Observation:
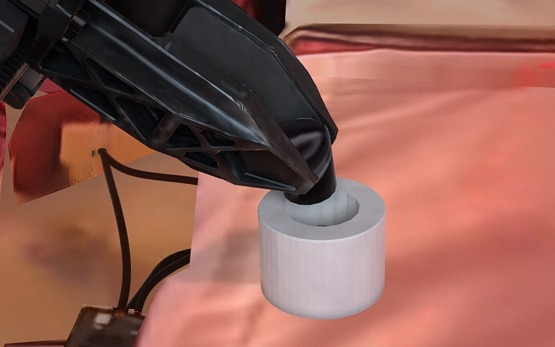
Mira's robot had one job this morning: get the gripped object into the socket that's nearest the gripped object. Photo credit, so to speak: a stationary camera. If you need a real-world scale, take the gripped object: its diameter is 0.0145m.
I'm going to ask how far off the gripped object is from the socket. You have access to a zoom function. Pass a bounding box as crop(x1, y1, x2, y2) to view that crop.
crop(220, 90, 410, 280)
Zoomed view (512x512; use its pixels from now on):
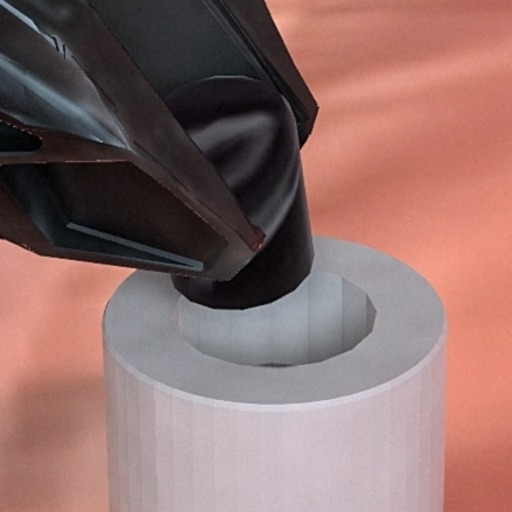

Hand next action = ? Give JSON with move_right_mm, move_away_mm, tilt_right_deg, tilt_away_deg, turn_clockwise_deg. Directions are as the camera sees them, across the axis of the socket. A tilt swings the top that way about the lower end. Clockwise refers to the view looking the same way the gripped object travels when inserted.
{"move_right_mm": 3.2, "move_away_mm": -1.0, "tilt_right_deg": 6, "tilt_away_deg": 10, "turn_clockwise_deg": 0}
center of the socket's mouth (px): (274, 314)
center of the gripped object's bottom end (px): (241, 262)
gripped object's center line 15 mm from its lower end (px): (222, 144)
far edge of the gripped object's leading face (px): (239, 217)
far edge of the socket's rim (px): (273, 264)
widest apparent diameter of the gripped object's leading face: 147 px
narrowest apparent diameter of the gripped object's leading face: 91 px
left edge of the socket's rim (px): (171, 315)
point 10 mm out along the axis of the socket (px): (273, 227)
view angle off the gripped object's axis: 51 degrees
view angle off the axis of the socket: 60 degrees
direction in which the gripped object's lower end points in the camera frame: [0.14, 0.78, 0.62]
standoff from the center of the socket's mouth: 5.5 mm
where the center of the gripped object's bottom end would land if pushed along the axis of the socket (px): (242, 310)
